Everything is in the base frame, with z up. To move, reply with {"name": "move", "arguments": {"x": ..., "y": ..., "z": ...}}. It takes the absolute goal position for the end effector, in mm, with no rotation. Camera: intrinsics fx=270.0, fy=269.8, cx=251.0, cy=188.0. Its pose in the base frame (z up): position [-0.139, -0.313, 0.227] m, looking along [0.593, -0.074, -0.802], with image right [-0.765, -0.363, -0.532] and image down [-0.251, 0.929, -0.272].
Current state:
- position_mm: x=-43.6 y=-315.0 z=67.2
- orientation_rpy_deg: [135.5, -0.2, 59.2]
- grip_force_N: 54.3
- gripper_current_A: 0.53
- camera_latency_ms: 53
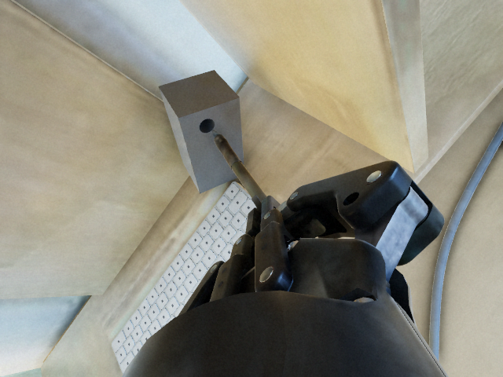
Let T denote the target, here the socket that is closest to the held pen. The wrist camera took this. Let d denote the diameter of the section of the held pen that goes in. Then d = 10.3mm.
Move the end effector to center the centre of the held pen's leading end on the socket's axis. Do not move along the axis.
{"name": "move", "arguments": {"x": -42.5, "y": -313.0, "z": 66.8}}
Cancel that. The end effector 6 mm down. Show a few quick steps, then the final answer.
Now at x=-43.6 y=-315.0 z=67.2
Move by x=0.0 y=0.0 z=-6.0
x: -43.6 + 0.0 = -43.6
y: -315.0 + 0.0 = -315.0
z: 67.2 - 6.0 = 61.2
Answer: {"name": "move", "arguments": {"x": -43.6, "y": -315.0, "z": 61.2}}
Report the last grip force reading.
54.3 N
